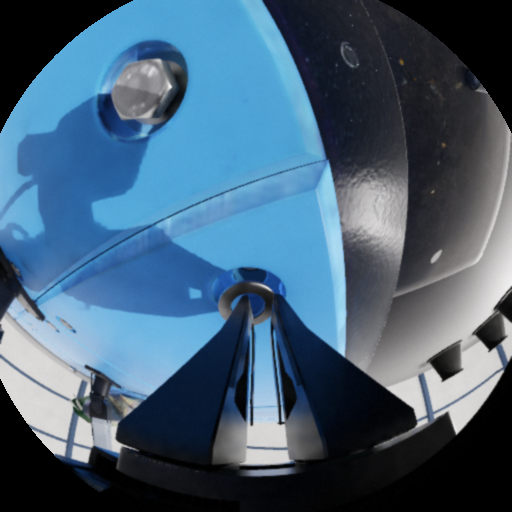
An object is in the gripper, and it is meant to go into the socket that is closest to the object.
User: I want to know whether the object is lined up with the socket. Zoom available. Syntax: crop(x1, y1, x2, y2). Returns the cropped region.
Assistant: crop(180, 210, 320, 350)
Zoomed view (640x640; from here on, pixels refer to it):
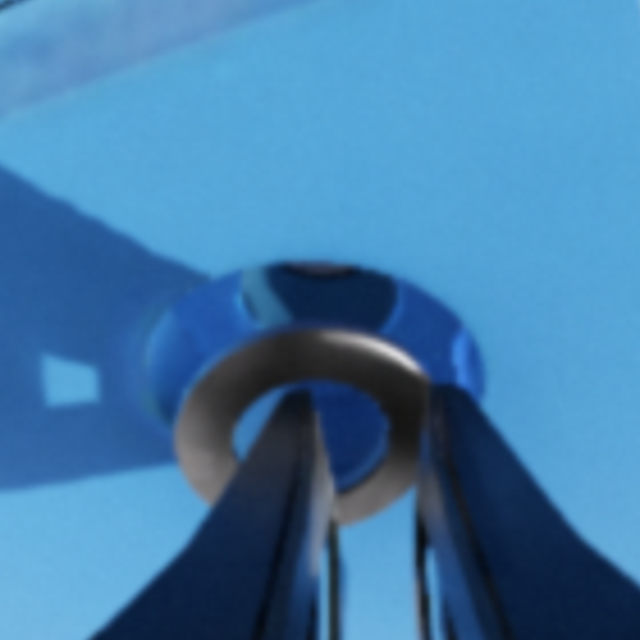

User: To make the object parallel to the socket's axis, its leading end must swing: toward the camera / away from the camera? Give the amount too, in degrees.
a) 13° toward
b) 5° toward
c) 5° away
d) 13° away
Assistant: a

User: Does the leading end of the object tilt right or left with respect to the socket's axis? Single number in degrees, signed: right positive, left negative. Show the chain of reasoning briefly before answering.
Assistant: Leading end at [308, 429]
10 mm back along its center line: [318, 489]
If it were straight, that would be at [303, 503]
The difference has a component of 14.1 px right
At about 9.53 px/mm, that's 14.1 / 9.53 = 1.5 mm
Its tail end leans asin(1.5 / 10) = 9° that way, so its leading end points left
Answer: -9
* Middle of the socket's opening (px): [314, 388]
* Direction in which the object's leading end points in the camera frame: [-0.15, -0.43, 0.89]
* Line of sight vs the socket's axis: 50°
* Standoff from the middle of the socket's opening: 6.5 mm
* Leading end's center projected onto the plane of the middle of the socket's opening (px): [310, 385]
